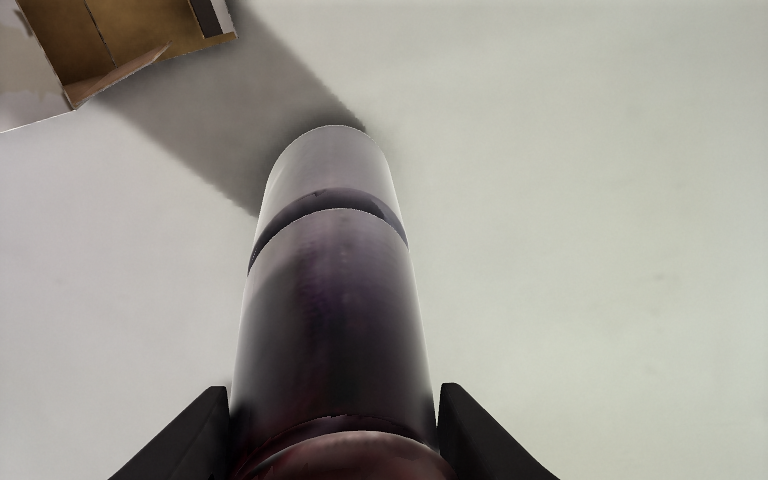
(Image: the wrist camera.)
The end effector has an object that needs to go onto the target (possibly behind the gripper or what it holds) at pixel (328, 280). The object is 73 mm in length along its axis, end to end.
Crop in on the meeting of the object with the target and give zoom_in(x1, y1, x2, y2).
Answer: zoom_in(80, 50, 510, 480)
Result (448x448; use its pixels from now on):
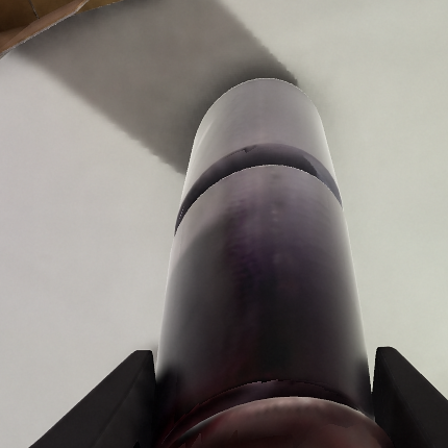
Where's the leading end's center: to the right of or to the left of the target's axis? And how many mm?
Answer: 0 mm
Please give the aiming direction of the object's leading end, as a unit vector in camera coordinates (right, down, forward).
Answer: [-0.09, -0.49, 0.87]
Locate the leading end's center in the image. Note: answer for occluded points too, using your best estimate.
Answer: [259, 259]
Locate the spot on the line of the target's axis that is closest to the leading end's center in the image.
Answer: [258, 252]
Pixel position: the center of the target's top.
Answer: [258, 240]
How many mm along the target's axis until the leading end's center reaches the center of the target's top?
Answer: 5 mm
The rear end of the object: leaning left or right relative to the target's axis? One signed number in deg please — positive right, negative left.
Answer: 0.3
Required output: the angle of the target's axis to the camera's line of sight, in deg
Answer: 32.3°
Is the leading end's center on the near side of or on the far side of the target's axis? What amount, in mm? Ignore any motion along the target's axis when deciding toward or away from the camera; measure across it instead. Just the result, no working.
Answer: far side, 2 mm
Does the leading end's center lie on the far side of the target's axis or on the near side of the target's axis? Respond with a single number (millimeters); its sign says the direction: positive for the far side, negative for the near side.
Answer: 2
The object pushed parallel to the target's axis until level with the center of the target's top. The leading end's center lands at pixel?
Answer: [258, 246]
